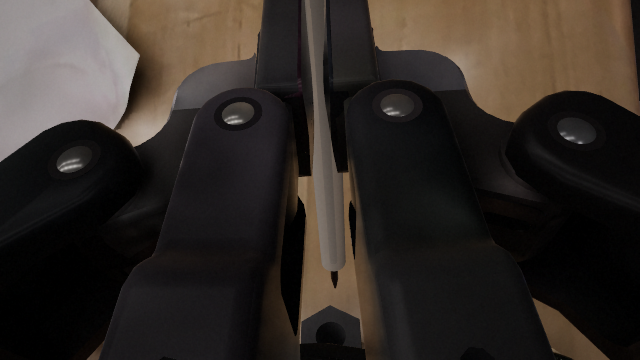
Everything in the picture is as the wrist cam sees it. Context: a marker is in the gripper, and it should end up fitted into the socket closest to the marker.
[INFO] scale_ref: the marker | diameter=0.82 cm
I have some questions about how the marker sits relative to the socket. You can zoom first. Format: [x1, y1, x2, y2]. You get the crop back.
[250, 210, 400, 360]
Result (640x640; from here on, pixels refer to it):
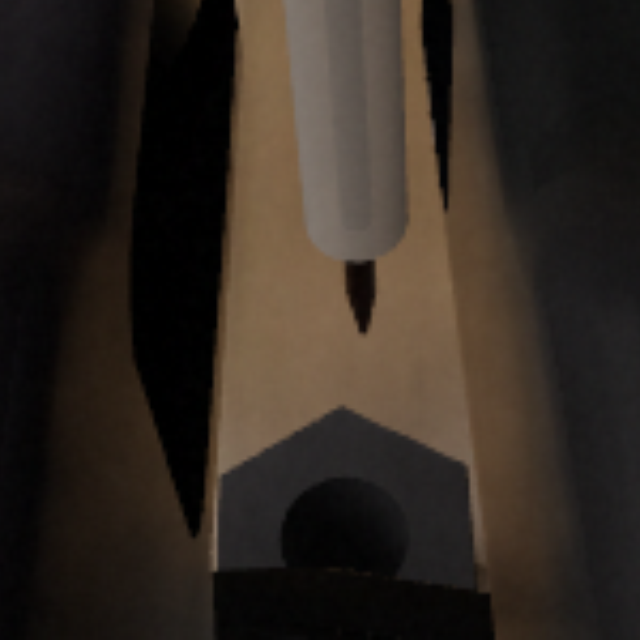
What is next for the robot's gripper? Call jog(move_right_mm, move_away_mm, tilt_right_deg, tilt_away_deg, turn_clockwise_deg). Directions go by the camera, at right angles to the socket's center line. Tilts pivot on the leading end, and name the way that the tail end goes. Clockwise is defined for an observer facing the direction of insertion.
jog(-3.9, -1.7, -1, 0, 0)
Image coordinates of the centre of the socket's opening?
[344, 537]
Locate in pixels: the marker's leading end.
[363, 330]
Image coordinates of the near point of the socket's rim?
[350, 600]
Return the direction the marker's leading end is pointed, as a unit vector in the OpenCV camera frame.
[0.06, 0.73, 0.68]
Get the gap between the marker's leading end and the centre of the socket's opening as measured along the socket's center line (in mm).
32.7
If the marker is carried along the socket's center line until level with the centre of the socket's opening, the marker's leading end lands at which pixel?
[382, 515]
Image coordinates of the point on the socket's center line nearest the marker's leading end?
[320, 354]
